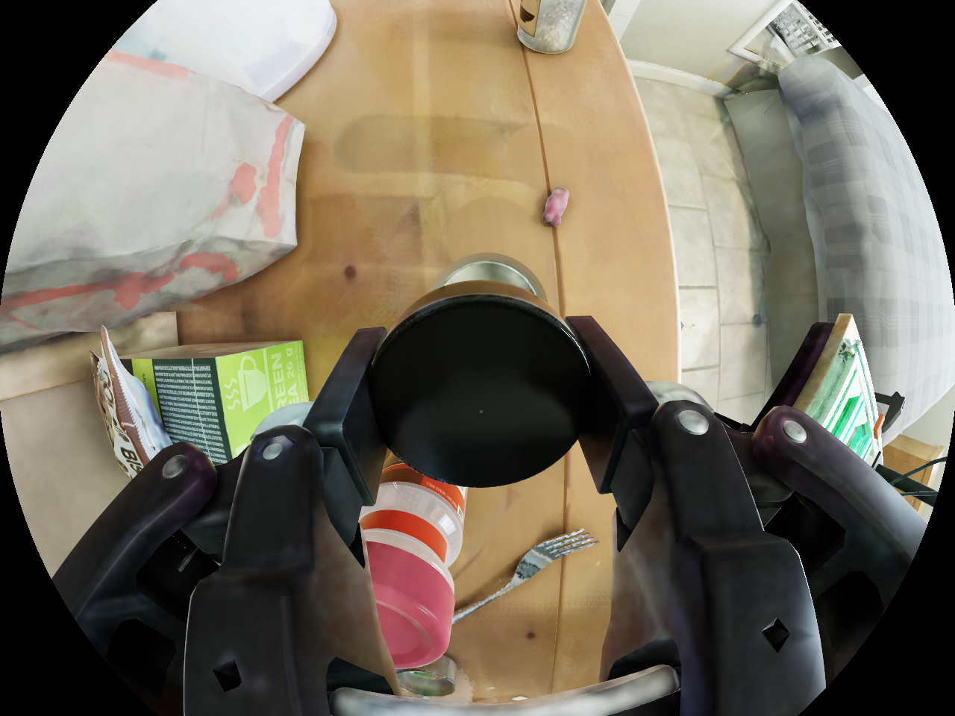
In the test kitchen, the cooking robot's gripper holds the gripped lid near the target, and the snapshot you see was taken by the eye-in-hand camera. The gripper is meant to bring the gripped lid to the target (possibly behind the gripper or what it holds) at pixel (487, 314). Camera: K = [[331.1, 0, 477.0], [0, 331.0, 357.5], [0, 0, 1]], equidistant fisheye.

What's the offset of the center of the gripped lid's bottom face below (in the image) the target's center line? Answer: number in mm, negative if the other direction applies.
14.9
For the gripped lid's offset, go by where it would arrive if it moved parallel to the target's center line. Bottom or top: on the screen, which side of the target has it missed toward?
bottom
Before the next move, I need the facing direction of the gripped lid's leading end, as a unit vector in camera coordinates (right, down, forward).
[-0.01, -0.43, 0.90]
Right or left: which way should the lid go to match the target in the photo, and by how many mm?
Right, 1.8 mm
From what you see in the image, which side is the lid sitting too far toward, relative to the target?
The left
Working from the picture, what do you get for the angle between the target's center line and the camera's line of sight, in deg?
1°
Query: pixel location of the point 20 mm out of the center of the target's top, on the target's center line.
(487, 314)
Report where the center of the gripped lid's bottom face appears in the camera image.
(479, 379)
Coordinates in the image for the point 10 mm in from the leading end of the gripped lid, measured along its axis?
(480, 404)
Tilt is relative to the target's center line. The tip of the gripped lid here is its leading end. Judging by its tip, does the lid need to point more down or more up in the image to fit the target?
down
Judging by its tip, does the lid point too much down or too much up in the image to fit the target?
up
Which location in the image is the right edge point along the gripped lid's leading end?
(577, 377)
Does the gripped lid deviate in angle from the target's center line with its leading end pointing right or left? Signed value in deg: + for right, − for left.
-2
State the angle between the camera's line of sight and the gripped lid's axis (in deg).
29°
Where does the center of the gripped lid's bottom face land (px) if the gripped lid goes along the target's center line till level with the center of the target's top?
(482, 356)
